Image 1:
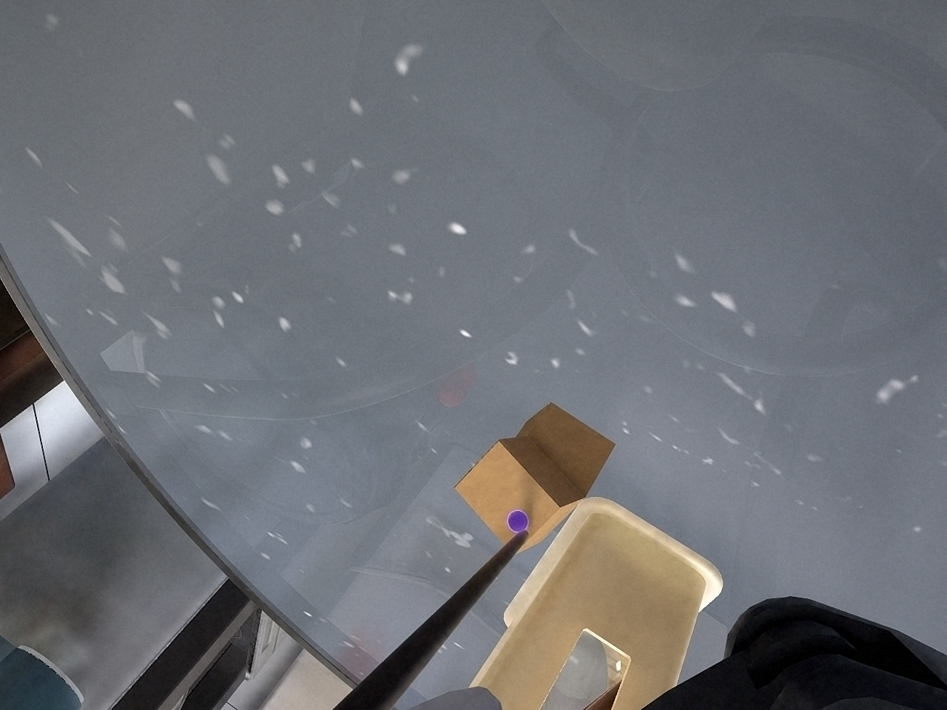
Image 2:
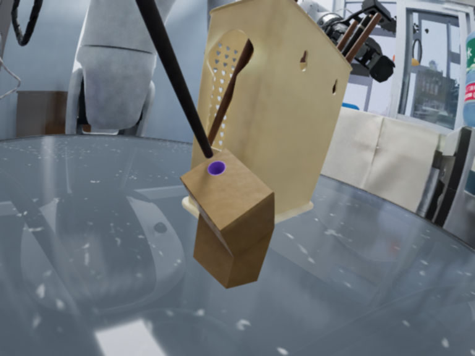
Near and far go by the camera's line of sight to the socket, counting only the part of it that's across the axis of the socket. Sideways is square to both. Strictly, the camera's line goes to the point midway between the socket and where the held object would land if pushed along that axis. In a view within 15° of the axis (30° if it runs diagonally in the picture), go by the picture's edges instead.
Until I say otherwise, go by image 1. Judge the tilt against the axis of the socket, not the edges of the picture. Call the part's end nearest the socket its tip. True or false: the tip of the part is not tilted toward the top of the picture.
False
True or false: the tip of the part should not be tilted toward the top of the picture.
True
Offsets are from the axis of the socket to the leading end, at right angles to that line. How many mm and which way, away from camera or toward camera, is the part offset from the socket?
1.3 mm toward the camera.
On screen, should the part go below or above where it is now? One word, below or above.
above
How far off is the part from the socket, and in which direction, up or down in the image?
4.6 mm down
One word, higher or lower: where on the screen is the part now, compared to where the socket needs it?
lower
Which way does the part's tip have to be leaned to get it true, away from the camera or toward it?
Toward
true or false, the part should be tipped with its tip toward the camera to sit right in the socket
true
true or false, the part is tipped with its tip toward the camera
false
